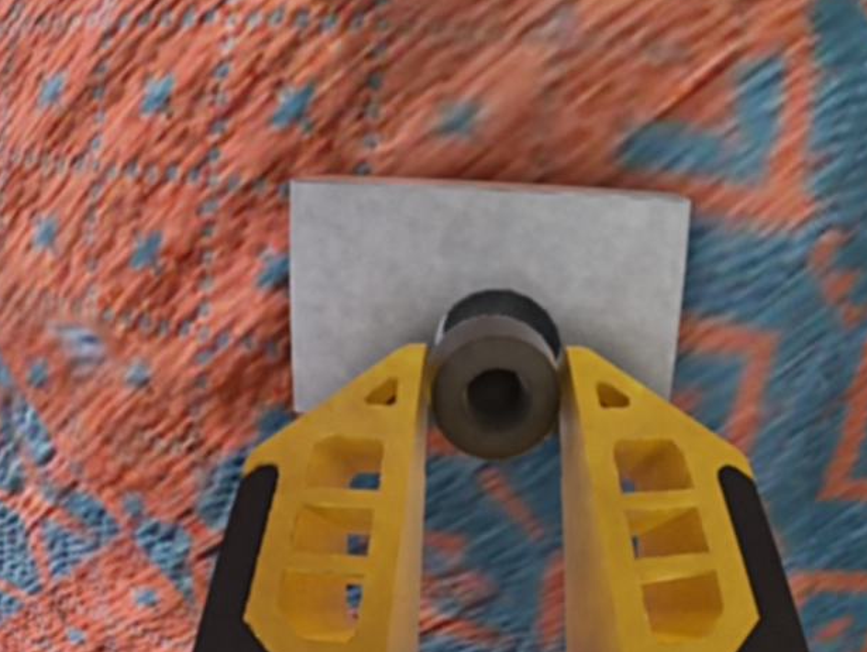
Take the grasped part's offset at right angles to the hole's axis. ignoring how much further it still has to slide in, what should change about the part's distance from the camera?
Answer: make it closer

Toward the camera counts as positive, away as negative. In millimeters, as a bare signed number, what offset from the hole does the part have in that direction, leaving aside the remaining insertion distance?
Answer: -2

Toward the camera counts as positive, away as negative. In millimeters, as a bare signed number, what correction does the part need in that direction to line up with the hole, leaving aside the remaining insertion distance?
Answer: 2

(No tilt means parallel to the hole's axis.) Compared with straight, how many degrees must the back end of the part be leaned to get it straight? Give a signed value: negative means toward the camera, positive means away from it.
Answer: +6°

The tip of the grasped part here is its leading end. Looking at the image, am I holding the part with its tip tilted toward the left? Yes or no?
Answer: Yes

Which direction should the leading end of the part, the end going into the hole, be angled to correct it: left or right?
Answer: right
